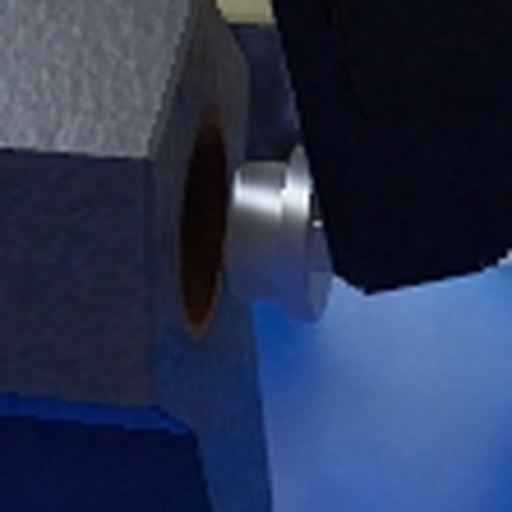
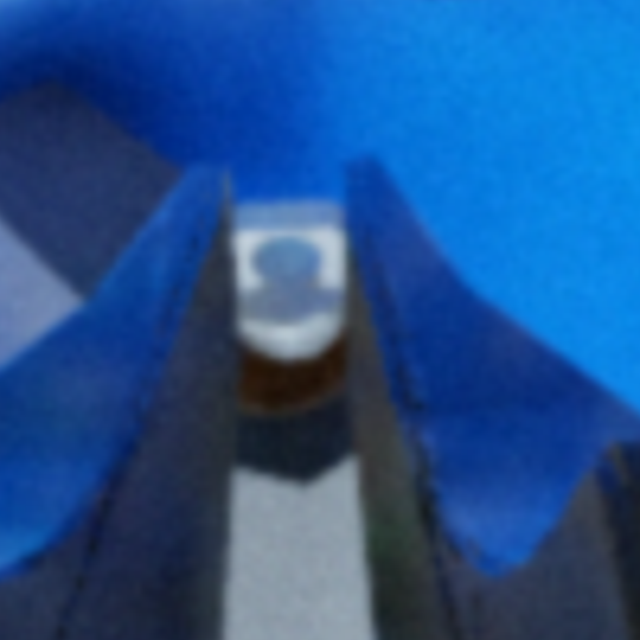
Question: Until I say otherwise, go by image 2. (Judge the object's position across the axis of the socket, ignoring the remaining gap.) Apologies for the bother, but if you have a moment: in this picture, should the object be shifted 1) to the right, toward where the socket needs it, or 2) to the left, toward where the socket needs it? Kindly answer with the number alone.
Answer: 2
